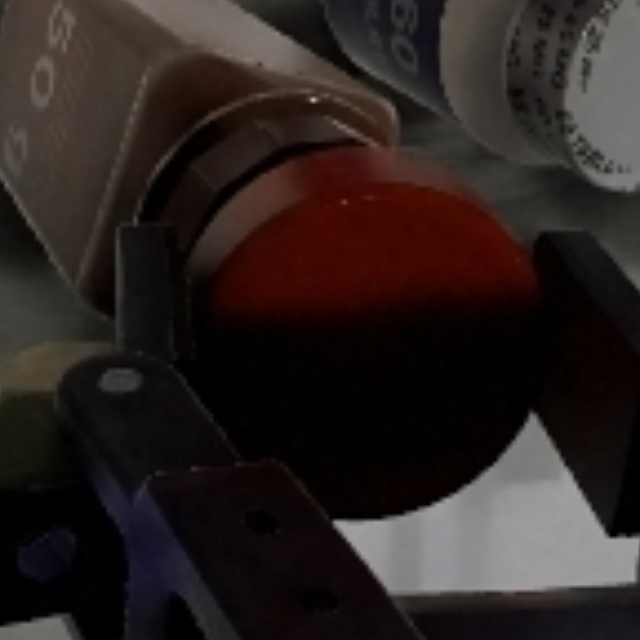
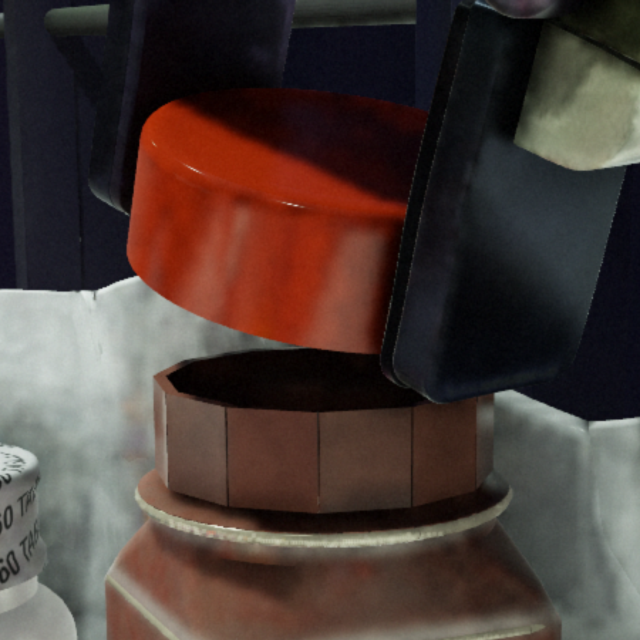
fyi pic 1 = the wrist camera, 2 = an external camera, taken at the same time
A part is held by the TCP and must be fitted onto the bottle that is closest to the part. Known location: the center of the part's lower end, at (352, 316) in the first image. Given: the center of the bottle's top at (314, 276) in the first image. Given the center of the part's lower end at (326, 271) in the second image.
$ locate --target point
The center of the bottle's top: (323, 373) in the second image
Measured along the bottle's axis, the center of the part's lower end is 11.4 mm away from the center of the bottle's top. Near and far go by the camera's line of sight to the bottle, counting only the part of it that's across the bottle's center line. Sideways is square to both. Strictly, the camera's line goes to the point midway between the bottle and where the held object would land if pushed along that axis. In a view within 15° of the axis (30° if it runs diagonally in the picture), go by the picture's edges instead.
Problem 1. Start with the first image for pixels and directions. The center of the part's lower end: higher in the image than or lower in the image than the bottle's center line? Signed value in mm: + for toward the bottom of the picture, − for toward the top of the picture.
0
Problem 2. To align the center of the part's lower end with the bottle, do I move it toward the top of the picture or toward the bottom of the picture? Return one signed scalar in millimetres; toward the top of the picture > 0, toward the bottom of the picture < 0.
0
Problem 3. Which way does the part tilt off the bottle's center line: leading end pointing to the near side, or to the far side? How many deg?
Far side, 14°
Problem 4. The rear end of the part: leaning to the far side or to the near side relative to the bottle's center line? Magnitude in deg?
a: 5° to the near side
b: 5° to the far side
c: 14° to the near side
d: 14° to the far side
c
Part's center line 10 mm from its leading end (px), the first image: (366, 349)
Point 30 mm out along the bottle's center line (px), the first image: (423, 382)
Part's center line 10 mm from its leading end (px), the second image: (338, 185)
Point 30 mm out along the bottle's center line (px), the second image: (322, 99)
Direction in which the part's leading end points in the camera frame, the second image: [-0.14, 0.87, 0.47]
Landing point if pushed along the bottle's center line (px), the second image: (326, 373)
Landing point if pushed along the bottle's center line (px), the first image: (314, 279)
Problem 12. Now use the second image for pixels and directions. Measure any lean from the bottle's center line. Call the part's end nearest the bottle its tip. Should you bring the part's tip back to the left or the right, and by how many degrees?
The right, 8°
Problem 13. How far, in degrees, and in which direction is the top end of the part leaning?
8° to the right
